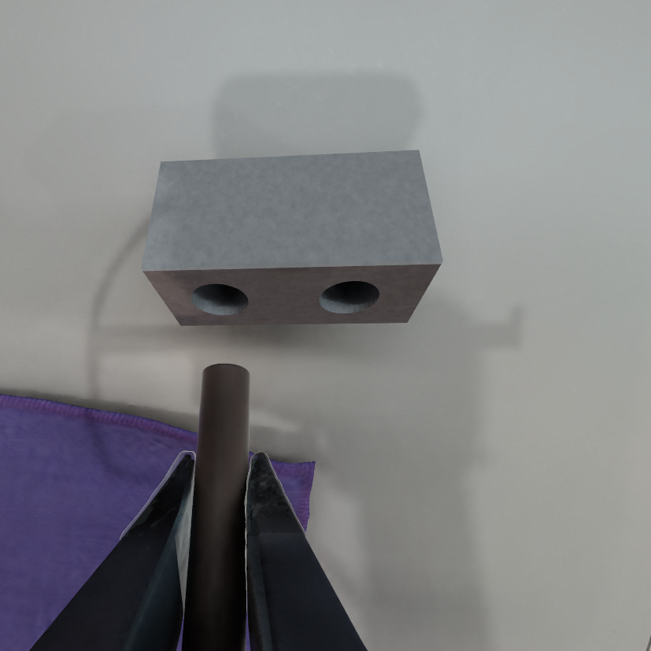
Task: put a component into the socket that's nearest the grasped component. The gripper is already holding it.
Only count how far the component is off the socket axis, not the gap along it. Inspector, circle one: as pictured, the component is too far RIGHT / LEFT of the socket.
Right
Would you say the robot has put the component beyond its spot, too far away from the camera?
Yes
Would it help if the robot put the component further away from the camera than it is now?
No
